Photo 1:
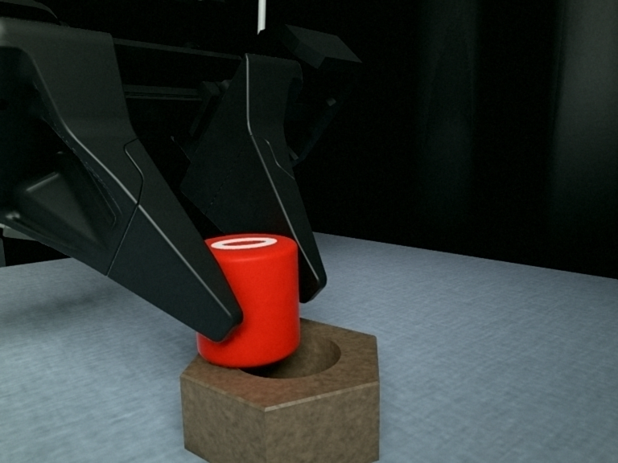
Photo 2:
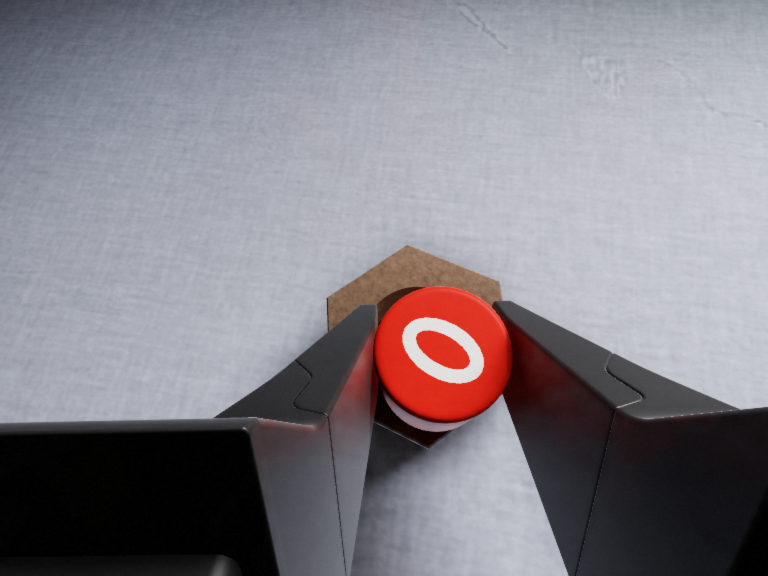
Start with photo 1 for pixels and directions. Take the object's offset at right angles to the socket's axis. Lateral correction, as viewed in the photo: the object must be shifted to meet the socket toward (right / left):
Right

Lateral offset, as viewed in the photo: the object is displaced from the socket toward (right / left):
Left

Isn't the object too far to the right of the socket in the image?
No

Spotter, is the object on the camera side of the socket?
No

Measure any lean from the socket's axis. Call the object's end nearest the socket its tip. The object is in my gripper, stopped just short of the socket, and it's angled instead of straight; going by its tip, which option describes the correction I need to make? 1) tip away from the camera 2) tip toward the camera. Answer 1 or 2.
2

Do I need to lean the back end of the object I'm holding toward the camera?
No.
